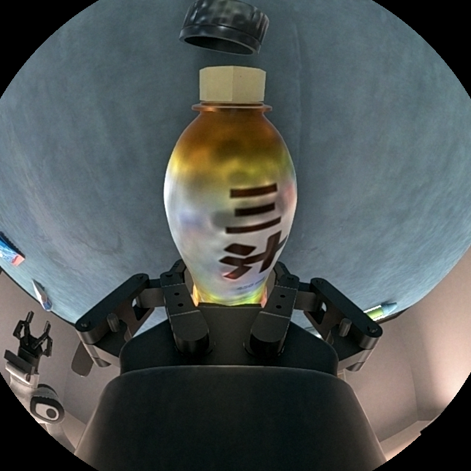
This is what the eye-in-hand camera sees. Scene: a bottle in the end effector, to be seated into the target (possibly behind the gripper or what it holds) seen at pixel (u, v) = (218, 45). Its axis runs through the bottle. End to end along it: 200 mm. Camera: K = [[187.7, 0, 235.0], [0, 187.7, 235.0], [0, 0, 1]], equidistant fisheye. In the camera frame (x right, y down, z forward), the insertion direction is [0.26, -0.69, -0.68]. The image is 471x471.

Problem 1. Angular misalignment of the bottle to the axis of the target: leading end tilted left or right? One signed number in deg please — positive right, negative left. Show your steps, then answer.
Leading end at [232, 69]
50 mm back along its center line: [230, 177]
If it were straight, that would be at [206, 175]
The difference has a component of 24.3 px right
At about 2.08 px/mm, that's 24.3 / 2.08 = 11.7 mm
Its tail end leans asin(11.7 / 50) = 14° that way, so its leading end points left
=> -14
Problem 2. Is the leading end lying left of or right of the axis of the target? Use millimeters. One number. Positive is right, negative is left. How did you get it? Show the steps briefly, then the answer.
Leading end at [232, 69], target at [218, 45]
Gap along the axis ≈ 9.1 mm
Pushed straight in, it lands at [239, 49]
Its miss has a component of 20.6 px right
Scale that way ≈ 2.65 px/mm
Offset = 20.6 / 2.65 = 7.8 mm
=> 7.8
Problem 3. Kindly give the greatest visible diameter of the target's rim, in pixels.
70
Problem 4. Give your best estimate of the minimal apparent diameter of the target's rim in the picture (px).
13
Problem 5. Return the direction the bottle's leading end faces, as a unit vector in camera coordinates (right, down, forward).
[0.03, -0.71, -0.70]
